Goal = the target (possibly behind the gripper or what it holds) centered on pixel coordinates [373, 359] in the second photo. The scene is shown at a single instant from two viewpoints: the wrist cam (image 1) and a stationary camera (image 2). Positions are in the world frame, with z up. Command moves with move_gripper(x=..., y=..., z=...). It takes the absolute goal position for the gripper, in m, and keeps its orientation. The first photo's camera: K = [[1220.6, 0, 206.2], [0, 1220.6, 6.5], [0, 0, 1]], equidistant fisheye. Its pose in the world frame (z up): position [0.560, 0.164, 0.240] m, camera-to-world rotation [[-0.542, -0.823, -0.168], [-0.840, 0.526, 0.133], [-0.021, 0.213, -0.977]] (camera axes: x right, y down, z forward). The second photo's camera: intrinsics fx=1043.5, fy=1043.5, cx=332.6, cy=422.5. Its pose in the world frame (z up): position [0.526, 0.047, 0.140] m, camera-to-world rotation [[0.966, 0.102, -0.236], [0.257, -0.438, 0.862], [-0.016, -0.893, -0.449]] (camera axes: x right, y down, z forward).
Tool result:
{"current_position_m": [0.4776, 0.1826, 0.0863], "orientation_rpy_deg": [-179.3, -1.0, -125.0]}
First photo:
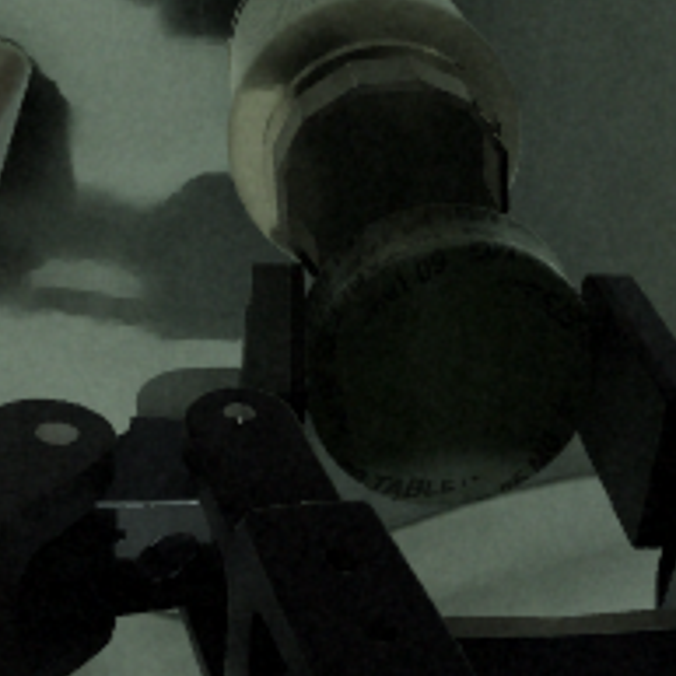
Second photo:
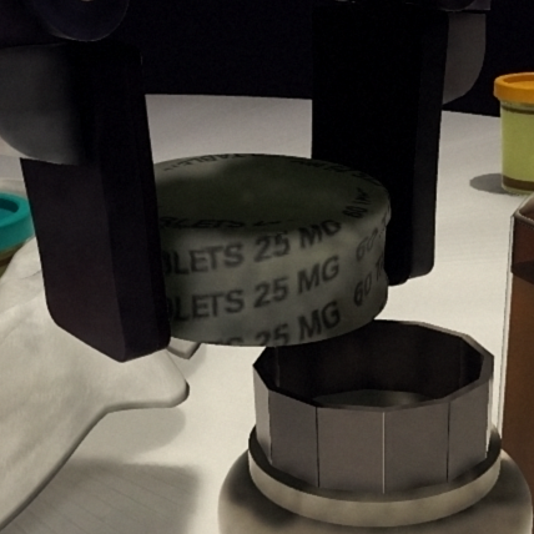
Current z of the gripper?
0.0863
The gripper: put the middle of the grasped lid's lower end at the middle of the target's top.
move_gripper(x=0.4968, y=0.1778, z=0.0792)
